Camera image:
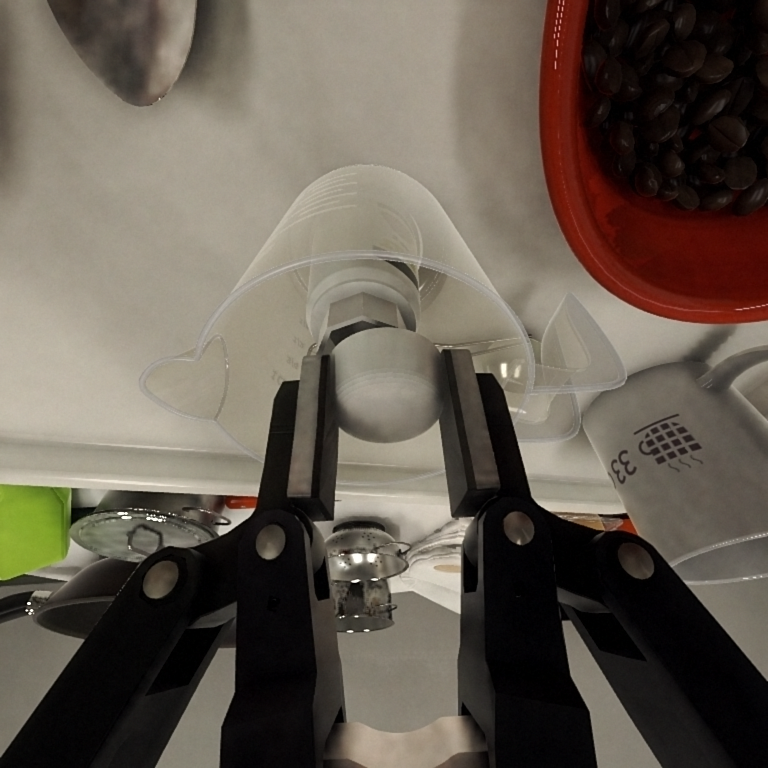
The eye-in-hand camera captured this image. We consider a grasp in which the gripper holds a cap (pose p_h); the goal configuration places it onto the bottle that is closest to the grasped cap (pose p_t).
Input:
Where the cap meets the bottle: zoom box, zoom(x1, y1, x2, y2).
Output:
zoom(260, 230, 490, 460)
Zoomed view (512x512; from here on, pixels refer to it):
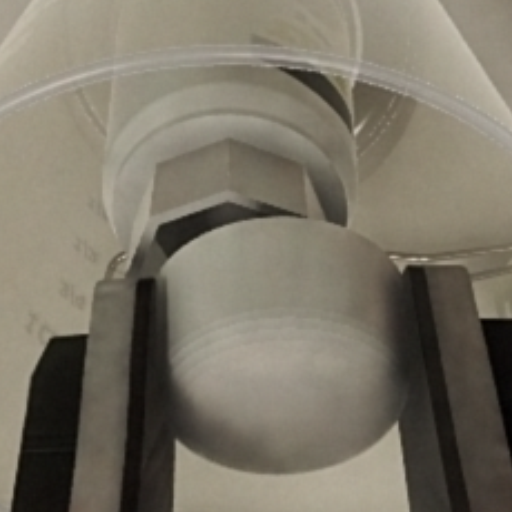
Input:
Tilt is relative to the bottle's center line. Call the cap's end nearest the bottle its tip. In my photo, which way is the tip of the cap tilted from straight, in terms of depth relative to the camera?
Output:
Toward the camera
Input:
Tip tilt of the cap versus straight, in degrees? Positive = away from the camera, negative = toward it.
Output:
-4°
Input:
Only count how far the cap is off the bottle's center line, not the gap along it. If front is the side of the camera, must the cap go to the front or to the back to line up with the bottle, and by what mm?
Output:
To the front, 1.9 mm.
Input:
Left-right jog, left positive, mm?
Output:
6.0 mm
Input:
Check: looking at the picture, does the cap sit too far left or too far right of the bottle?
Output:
Too far right
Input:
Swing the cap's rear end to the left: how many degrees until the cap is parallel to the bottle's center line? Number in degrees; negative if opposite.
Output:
0
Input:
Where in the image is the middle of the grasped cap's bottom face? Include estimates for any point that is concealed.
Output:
x=277, y=315
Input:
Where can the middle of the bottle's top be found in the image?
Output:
x=229, y=277
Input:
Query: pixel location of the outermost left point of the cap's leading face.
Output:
x=148, y=318
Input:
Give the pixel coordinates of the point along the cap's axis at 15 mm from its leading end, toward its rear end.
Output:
x=283, y=414
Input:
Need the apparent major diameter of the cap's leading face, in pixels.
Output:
259 px
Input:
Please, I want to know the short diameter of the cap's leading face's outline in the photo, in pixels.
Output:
175 px
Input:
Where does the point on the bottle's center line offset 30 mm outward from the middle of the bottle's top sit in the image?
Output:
x=226, y=474
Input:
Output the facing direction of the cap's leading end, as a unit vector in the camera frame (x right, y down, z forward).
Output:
[-0.04, -0.77, 0.64]
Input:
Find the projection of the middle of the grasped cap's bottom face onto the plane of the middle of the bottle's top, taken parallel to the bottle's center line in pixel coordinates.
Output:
x=276, y=287
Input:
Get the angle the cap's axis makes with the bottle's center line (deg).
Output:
4°
